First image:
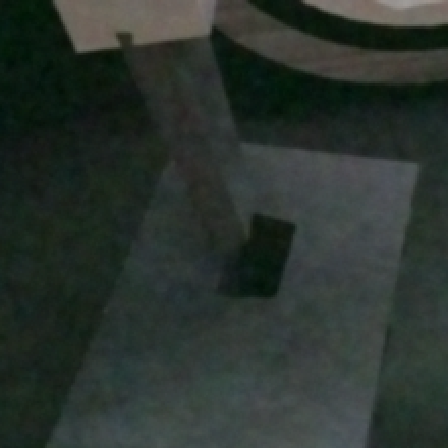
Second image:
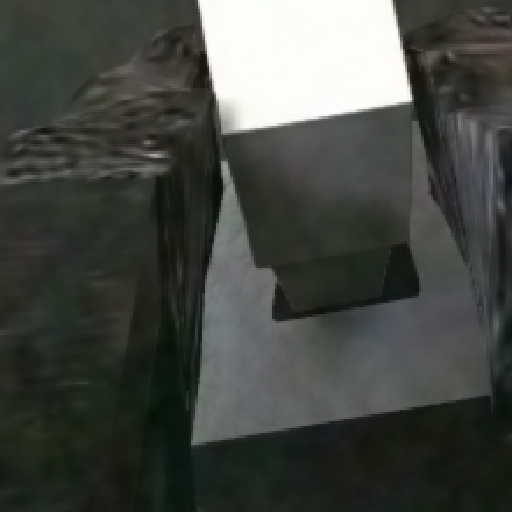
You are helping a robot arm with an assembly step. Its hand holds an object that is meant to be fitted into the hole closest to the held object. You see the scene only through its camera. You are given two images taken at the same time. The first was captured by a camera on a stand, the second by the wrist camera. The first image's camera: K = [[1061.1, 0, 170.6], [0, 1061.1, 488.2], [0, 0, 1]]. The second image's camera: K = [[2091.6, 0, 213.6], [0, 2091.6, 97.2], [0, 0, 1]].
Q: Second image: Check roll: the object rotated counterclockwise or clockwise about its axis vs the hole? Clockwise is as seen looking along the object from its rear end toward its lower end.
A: Counterclockwise
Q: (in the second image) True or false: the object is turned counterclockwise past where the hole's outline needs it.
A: True
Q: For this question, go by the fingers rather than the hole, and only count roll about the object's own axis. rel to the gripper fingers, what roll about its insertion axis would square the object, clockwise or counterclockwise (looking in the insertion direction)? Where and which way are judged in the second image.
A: clockwise
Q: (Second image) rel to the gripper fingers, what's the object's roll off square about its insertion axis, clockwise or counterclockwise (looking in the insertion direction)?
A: counterclockwise
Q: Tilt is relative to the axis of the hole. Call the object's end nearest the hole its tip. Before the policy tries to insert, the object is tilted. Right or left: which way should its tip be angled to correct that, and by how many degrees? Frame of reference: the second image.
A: Right, 15.7 degrees
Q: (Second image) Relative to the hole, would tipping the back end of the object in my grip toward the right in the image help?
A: No
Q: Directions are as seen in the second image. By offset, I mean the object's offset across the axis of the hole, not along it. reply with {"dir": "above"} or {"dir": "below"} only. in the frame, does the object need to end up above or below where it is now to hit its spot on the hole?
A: {"dir": "above"}
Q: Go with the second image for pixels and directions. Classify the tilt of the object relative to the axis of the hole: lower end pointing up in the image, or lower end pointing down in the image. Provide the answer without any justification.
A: Up
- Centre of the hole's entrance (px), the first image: (257, 255)
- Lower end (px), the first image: (236, 224)
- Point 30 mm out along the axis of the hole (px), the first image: (269, 0)
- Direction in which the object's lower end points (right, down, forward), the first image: [0.28, 0.41, 0.87]
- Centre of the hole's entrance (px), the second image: (343, 278)
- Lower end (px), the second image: (333, 285)
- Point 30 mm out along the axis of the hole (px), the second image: (237, 139)
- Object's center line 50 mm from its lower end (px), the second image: (311, 114)
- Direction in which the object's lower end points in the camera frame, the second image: [0.09, 0.33, 0.94]
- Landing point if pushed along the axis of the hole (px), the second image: (346, 301)
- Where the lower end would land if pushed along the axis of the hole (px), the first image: (235, 253)
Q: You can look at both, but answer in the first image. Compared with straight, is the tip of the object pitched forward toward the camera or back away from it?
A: The tip is pitched back away from the camera.
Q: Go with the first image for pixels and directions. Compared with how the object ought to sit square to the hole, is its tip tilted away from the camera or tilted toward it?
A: Away from the camera
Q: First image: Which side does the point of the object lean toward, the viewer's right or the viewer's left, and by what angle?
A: The viewer's right, 13.7°
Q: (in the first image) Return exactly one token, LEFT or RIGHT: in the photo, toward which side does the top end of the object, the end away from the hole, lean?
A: LEFT
